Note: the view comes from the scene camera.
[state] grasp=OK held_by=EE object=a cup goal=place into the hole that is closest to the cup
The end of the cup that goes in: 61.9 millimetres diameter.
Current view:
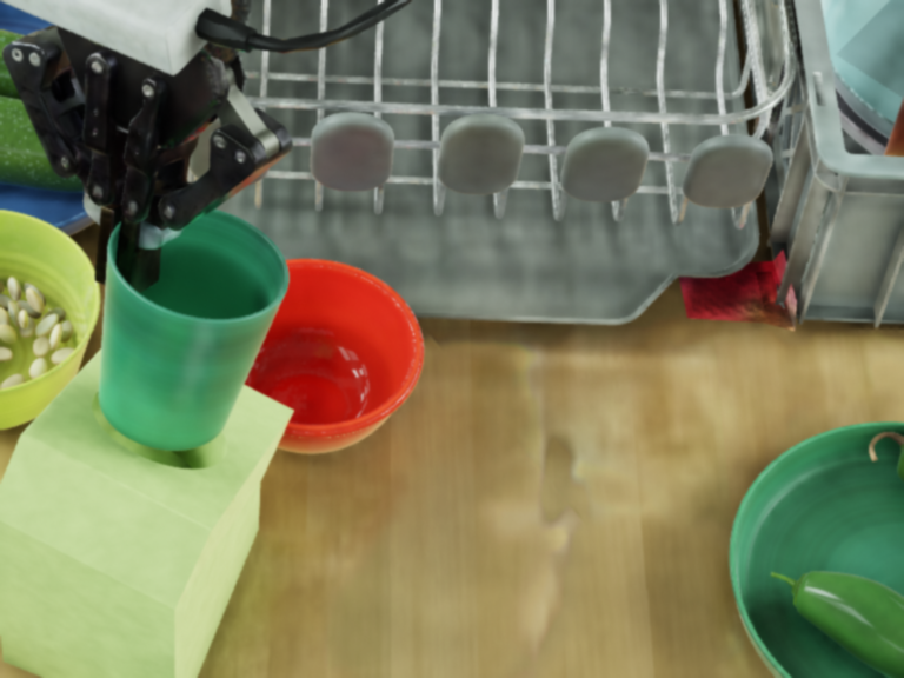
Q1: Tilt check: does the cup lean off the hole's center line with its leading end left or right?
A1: Right
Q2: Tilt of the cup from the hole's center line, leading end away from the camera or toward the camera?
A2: Away
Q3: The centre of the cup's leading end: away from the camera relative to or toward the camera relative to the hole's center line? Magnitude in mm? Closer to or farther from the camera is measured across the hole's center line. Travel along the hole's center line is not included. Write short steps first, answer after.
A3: Leading end at (162, 407), hole at (160, 425)
Gap along the axis ≈ 12.6 mm
Pushed straight in, it lands at (152, 431)
Its miss has a component of 8.5 px toward the camera
Scale that way ≈ 1.11 px/mm
Offset = 8.5 / 1.11 = 7.7 mm
=> 7.7 mm toward
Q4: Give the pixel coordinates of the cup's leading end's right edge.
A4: (223, 427)
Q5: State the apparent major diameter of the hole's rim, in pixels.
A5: 144
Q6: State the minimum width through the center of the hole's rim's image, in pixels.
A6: 69
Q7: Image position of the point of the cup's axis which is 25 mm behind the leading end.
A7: (173, 365)
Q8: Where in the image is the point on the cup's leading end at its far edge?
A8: (177, 368)
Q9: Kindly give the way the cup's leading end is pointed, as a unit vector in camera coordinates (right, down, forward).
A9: [-0.26, 0.75, 0.62]
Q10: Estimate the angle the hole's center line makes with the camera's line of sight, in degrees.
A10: 61
